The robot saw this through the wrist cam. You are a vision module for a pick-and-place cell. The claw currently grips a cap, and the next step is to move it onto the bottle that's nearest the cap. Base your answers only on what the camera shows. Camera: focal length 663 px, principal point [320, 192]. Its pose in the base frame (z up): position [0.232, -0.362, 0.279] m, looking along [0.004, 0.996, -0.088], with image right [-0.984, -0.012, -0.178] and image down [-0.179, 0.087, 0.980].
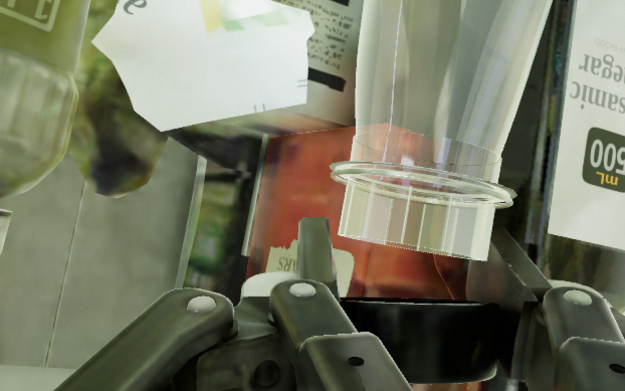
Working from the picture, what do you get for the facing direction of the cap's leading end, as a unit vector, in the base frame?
[0.15, 0.03, -0.99]
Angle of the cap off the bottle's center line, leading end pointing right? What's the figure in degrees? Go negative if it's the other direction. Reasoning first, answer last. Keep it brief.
Leading end at [408, 299]
10 mm back along its center line: [407, 344]
If it were straight, that would be at [400, 343]
The difference has a component of 6.7 px right
At about 4.42 px/mm, that's 6.7 / 4.42 = 1.5 mm
Its back end leans asin(1.5 / 10) = 9° that way, so its leading end points left
Final answer: -9
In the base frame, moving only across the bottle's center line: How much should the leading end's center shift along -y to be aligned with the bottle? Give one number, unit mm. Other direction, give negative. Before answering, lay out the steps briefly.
Move right ≈ -1.6 mm, along [-0.99, -0.15, 0.00]
Move to the far side ≈ 0.0 mm, along [-0.15, 0.99, 0.00]
y: -1.6 × -0.15 + 0.0 × 0.99 = 0.2 mm
Final answer: -0.2
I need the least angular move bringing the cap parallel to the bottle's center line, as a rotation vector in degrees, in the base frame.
[-2, 8, 0]
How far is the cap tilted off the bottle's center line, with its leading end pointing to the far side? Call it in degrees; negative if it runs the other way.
1
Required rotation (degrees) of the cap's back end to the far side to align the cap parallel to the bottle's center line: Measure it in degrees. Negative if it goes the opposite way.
1
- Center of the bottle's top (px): [409, 247]
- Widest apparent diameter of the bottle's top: 149 px
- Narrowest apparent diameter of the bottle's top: 5 px
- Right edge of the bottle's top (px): [485, 260]
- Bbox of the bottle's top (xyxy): [337, 234, 484, 260]
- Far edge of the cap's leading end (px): [408, 297]
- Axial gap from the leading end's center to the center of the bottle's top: 12.0 mm
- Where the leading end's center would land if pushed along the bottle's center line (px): [416, 248]
